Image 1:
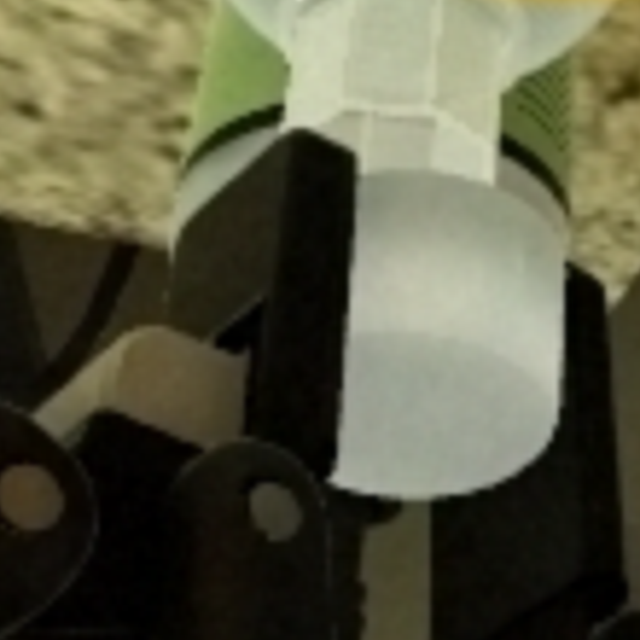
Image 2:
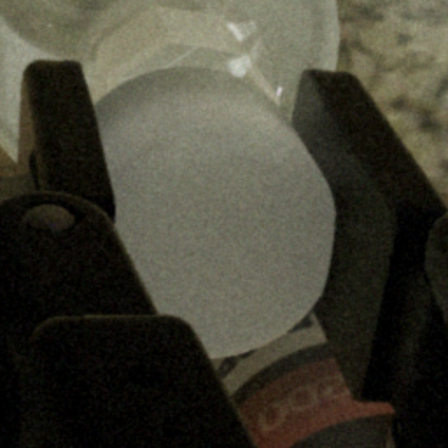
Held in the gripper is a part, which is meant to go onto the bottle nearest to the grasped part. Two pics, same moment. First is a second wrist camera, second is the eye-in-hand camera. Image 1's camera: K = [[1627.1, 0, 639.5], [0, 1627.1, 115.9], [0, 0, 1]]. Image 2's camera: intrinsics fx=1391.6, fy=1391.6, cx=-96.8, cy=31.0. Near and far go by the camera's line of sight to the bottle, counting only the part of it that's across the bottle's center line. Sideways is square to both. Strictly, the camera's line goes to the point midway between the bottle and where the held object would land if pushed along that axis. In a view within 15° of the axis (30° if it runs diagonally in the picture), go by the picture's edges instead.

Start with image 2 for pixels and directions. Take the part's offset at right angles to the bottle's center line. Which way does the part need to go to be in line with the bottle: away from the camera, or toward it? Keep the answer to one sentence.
It needs to go toward the camera.
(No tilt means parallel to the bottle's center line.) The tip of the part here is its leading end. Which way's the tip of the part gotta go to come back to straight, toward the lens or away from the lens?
Away
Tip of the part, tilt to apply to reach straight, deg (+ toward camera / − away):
-4.8°
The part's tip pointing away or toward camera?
toward
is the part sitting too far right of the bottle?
no
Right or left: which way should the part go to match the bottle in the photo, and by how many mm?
Right, 3.8 mm
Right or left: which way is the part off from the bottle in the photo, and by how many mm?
Left, 3.8 mm
